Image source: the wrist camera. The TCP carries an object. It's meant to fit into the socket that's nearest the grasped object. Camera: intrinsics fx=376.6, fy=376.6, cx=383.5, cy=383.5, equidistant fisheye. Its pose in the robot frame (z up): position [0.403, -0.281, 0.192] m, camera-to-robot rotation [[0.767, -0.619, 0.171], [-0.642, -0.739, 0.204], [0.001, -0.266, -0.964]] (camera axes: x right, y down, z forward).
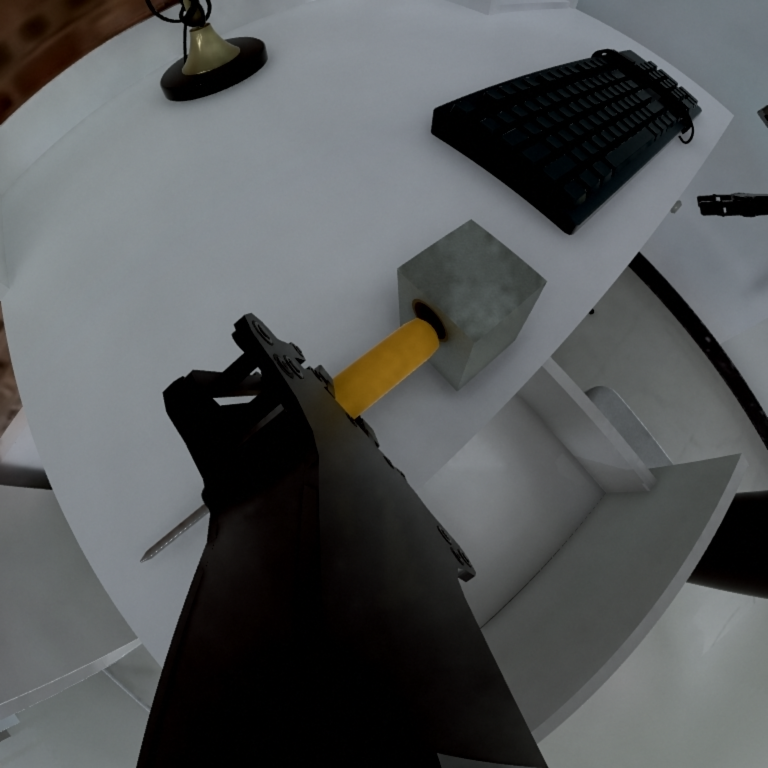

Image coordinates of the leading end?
(430, 330)
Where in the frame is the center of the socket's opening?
(429, 320)
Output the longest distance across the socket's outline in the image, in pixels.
45 px
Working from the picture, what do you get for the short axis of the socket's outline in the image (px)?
16 px
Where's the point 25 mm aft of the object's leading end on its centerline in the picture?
(385, 365)
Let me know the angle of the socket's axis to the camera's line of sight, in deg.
69 degrees
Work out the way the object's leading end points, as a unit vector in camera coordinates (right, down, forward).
[0.77, -0.61, 0.16]
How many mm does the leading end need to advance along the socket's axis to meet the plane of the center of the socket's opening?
2.5 mm
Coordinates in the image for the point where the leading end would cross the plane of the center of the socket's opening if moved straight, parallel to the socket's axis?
(434, 327)
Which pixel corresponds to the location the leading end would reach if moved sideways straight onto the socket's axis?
(425, 324)
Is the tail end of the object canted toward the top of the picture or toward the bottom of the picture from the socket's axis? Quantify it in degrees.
0 degrees
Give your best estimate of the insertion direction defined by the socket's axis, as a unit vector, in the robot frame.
[1.00, 0.00, 0.00]
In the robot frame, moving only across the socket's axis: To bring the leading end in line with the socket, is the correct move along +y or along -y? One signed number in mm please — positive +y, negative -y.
3.2
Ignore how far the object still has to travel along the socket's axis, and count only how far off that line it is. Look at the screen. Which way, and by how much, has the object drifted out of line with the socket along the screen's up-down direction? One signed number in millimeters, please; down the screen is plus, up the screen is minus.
+3.4 mm
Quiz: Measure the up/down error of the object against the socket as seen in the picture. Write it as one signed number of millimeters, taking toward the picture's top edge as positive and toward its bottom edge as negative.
-3.4 mm
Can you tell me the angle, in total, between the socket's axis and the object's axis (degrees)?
1 degree
